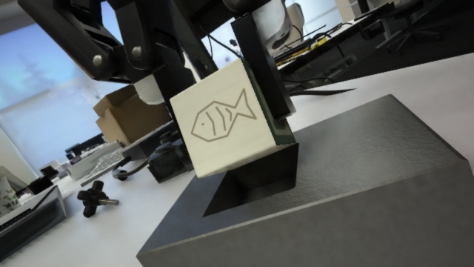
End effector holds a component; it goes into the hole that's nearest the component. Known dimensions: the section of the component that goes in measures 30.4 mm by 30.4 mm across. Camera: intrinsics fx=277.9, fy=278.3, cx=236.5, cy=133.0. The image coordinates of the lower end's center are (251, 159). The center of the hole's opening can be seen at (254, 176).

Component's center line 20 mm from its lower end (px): (232, 110)
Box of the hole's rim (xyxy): [201, 142, 299, 217]
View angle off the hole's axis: 68°
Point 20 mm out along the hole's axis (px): (229, 130)
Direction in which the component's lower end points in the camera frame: [0.36, 0.92, -0.16]
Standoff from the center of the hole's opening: 6.5 mm
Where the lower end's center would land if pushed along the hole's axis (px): (259, 174)
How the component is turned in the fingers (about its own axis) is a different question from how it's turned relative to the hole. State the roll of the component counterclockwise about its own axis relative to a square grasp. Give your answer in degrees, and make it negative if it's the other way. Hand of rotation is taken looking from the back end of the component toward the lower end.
-2
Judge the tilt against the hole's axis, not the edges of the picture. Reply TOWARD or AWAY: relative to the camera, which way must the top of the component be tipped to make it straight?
TOWARD
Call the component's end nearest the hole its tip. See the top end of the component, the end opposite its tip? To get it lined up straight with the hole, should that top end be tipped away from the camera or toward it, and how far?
Toward the camera, 22 degrees.
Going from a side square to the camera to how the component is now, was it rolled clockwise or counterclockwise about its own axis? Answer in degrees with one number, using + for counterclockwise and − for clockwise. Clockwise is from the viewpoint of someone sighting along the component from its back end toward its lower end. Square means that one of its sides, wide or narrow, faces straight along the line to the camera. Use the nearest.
-21
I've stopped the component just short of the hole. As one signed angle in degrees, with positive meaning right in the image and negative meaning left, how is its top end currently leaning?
7°
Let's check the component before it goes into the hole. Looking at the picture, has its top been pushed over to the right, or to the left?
Right
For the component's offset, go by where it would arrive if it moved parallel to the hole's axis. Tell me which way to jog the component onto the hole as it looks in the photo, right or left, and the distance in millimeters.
Left, 1.9 millimeters
